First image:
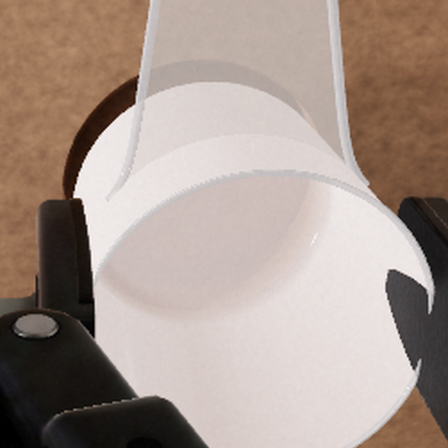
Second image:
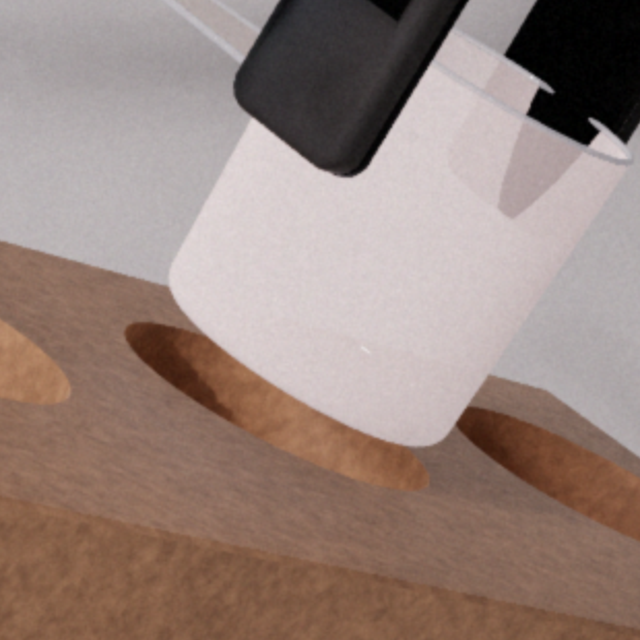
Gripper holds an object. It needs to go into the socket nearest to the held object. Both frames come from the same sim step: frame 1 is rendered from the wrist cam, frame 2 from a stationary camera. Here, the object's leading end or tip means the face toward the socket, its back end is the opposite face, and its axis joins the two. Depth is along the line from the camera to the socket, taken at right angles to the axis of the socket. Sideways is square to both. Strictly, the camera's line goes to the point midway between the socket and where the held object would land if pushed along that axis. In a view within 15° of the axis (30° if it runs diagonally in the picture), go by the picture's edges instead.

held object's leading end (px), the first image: (199, 201)
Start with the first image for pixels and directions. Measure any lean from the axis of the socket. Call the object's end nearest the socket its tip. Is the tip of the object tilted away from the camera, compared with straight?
No
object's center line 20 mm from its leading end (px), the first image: (219, 250)
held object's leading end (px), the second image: (299, 366)
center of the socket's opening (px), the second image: (277, 405)
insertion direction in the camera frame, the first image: [0.05, -0.39, 0.92]
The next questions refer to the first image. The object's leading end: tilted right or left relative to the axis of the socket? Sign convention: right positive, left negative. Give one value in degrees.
-1.0
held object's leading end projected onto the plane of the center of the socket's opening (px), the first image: (195, 190)
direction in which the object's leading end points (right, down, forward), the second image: [-0.51, 0.83, 0.20]
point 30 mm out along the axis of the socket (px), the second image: (377, 211)
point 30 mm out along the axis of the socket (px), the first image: (215, 252)
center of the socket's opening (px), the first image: (193, 190)
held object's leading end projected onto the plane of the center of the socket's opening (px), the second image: (279, 405)
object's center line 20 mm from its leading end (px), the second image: (374, 243)
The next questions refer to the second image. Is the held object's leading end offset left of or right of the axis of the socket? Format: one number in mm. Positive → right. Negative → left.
0.2
